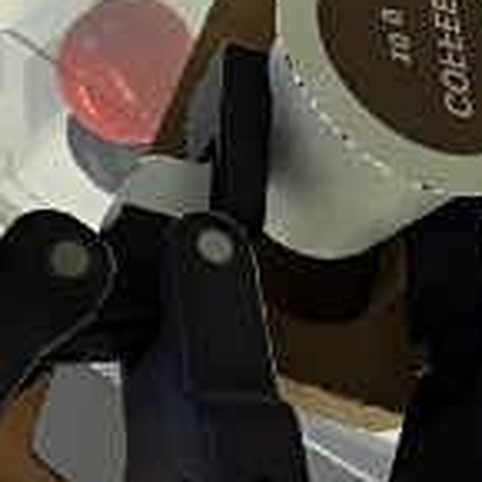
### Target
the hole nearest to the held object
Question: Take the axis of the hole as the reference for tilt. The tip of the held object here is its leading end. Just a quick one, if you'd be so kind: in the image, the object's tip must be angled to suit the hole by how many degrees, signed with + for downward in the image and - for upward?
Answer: -6°

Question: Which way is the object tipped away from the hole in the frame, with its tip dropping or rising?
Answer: dropping

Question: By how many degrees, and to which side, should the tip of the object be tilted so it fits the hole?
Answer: 10° to the right

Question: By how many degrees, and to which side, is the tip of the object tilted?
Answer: 10° to the left

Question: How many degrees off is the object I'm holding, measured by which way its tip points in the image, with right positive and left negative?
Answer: -10°

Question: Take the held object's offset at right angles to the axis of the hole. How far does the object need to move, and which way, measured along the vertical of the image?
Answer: 7.5 mm toward the bottom

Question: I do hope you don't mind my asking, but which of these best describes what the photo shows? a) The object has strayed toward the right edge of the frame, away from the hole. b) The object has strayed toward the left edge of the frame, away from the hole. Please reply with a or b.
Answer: b

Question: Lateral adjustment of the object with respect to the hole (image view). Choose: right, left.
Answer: Right

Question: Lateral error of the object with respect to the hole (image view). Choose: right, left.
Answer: Left
